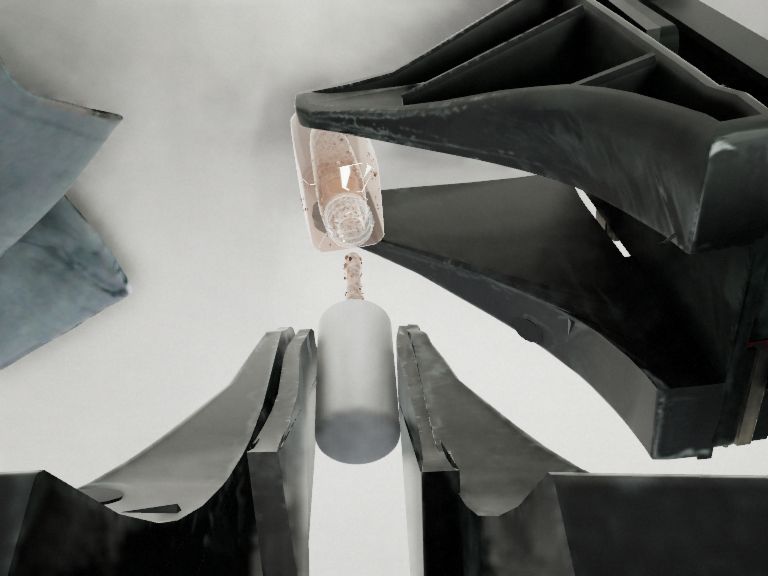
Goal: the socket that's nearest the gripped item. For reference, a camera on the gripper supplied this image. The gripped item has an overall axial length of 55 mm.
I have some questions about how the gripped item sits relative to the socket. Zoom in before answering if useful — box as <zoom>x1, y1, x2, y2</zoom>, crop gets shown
<zoom>290, 180, 460, 350</zoom>
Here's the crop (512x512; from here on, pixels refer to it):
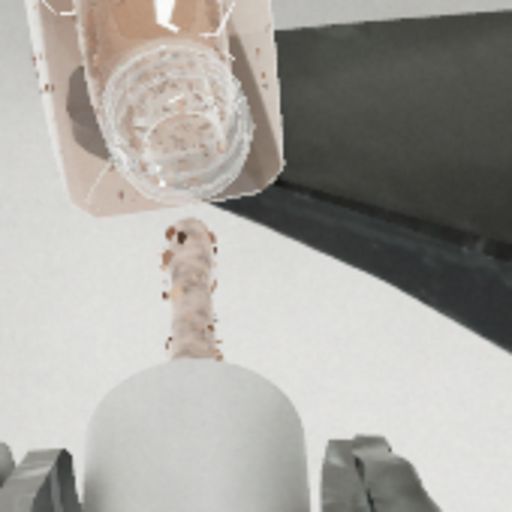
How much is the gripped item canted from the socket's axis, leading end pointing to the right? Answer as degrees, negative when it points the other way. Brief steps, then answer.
Leading end at (188, 234)
20 mm back along its center line: (192, 401)
If it were straight, that would be at (226, 387)
The difference has a component of 36.4 px to the left
At about 14.67 px/mm, that's 36.4 / 14.67 = 2.5 mm
Its tail end leans asin(2.5 / 20) = 7° that way, so its leading end points to the right
So: 7
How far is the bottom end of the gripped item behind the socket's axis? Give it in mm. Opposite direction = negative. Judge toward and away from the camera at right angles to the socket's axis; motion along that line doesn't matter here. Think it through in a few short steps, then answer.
Leading end at (188, 234), socket at (184, 149)
Gap along the axis ≈ 13.8 mm
Pushed straight in, it lands at (165, 145)
Its miss has a component of 8.7 px toward the viewer
Scale that way ≈ 10.79 px/mm
Offset = 8.7 / 10.79 = 0.8 mm
So: -0.8
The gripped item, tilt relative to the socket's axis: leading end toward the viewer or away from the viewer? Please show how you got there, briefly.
Leading end at (188, 234)
20 mm back along its center line: (192, 401)
If it were straight, that would be at (226, 387)
The difference has a component of 6.2 px away from the viewer
At about 11.79 px/mm, that's 6.2 / 11.79 = 0.5 mm
Its tail end leans asin(0.5 / 20) = 1° that way, so its leading end points toward the viewer
So: Toward
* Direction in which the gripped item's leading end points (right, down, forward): [-0.05, -0.60, 0.80]
